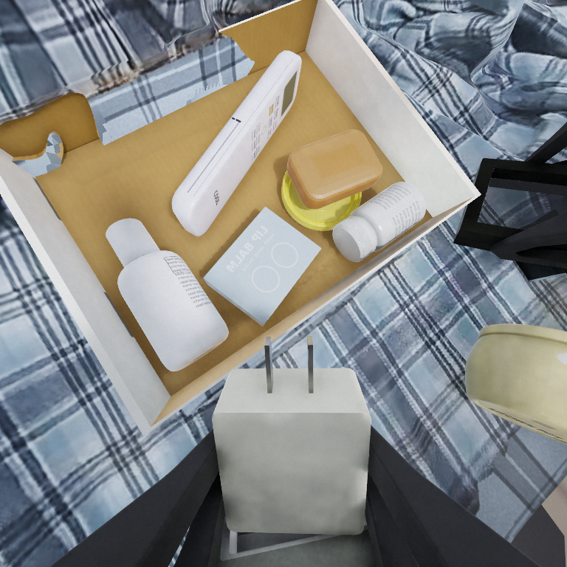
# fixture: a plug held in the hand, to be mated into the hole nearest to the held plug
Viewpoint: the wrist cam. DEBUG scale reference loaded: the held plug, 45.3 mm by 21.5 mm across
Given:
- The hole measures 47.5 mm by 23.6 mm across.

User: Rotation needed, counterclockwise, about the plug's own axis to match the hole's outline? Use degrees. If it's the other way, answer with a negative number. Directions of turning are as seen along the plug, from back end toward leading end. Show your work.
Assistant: Across its leading end, its midline runs from (235, 499) to (355, 501)
Matched to the hole, that would run from (234, 511) to (351, 489)
So it's rolled about 11° clockwise
So: 11
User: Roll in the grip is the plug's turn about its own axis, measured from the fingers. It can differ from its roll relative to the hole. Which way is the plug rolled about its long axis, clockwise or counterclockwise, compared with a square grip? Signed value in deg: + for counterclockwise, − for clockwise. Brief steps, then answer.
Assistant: Across its leading end, its midline runs from (235, 499) to (355, 501)
Square in the fingers, that would run from (235, 500) to (355, 500)
So it's rolled about 1° clockwise
So: -1
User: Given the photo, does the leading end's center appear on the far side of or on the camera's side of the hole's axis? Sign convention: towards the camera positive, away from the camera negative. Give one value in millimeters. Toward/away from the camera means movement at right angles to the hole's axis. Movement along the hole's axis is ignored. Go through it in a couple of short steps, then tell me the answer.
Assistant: Leading end at (294, 500), hole at (295, 504)
Gap along the axis ≈ 2.2 mm
Pushed straight in, it lands at (295, 505)
Its miss has a component of 0.8 px towards the camera
Scale that way ≈ 2.62 px/mm
Offset = 0.8 / 2.62 = 0.3 mm
So: 0.3
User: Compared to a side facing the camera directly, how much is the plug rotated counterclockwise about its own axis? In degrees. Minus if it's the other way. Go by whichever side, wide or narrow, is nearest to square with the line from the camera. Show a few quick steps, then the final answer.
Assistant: Across its leading end, its midline runs from (235, 499) to (355, 501)
Square to the camera, that would run from (234, 501) to (354, 498)
So it's rolled about 2° clockwise
So: -2
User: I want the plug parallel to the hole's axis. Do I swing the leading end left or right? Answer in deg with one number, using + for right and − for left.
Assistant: 1
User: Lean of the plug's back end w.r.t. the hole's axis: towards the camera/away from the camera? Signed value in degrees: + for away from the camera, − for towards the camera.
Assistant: -8
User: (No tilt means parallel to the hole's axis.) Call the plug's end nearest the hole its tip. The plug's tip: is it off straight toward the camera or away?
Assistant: Away, by 8°.
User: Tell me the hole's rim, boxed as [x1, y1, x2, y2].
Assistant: [228, 467, 370, 554]
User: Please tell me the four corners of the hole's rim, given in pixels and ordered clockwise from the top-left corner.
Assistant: (232, 488), (344, 467), (370, 524), (228, 554)
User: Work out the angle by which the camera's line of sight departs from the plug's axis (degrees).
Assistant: 34 degrees
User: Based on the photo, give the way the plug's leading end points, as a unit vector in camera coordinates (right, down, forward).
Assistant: [0.04, 0.96, 0.28]
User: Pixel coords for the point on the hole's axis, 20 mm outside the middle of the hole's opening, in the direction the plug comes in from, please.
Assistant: (292, 456)
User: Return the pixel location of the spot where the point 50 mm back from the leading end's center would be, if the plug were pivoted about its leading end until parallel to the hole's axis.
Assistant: (286, 373)
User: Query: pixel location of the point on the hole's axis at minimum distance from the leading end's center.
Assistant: (295, 499)
